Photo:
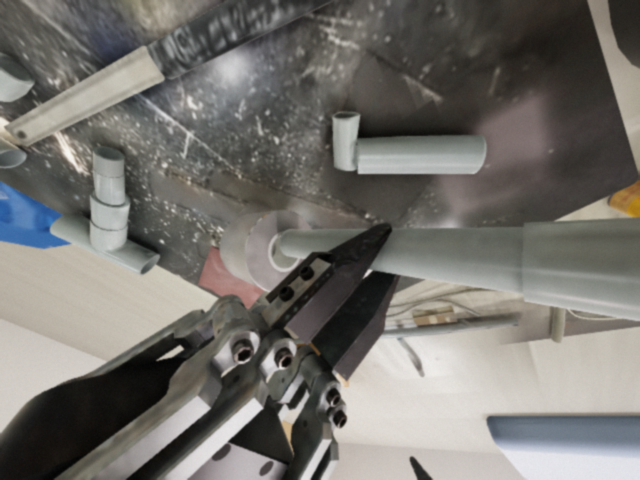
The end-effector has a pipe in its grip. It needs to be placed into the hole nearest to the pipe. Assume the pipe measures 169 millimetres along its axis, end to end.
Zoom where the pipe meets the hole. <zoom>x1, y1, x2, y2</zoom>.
<zoom>240, 200, 350, 310</zoom>
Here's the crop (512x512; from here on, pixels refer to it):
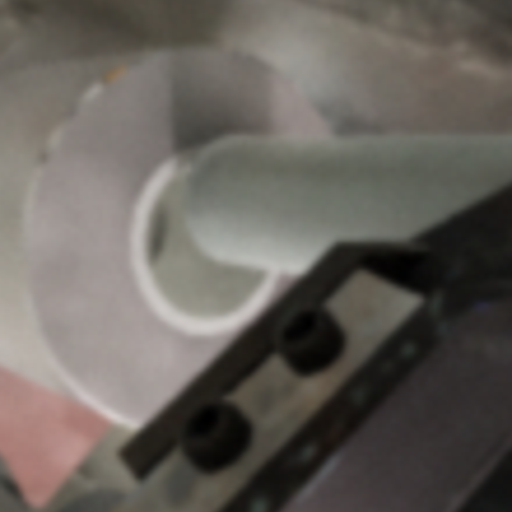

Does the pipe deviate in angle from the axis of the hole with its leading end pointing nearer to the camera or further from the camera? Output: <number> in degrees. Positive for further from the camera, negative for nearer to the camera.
1

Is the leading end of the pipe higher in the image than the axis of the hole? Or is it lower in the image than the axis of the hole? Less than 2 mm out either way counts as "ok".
Higher

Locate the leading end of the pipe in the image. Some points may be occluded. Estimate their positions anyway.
(231, 199)

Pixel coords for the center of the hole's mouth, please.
(212, 240)

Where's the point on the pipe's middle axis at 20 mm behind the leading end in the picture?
(304, 204)

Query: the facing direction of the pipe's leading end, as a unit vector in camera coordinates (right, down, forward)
[-0.68, -0.03, 0.74]

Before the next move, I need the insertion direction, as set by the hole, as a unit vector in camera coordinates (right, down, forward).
[-0.68, -0.04, 0.73]

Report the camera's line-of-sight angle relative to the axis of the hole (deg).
34

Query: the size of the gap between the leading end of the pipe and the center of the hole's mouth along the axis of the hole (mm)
2

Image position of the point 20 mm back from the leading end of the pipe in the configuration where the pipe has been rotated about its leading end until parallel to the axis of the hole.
(305, 206)

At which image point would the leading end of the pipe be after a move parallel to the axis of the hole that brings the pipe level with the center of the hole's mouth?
(223, 198)
